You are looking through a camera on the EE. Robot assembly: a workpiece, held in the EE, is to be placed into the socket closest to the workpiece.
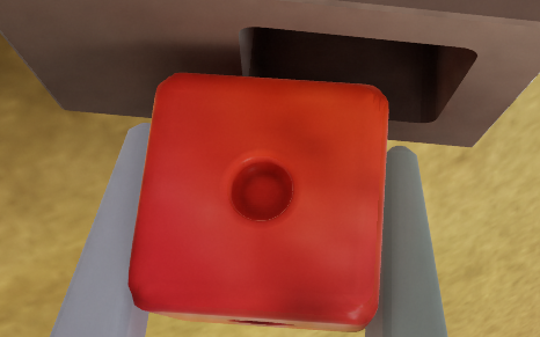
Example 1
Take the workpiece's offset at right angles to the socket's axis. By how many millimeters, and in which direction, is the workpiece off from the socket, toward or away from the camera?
3.9 mm away from the camera
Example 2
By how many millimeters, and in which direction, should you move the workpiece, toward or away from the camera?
3.9 mm toward the camera
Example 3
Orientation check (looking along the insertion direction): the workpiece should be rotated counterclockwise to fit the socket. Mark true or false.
False
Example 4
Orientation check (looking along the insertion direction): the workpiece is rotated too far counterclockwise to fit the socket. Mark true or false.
True
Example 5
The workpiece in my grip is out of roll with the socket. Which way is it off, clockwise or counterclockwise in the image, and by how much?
Counterclockwise, by 5°.
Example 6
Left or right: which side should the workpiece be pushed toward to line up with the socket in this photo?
right
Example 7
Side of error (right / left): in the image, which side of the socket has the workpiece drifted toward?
Left
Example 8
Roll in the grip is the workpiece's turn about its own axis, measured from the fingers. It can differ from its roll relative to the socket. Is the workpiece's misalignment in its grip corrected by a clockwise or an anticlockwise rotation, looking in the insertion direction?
Clockwise
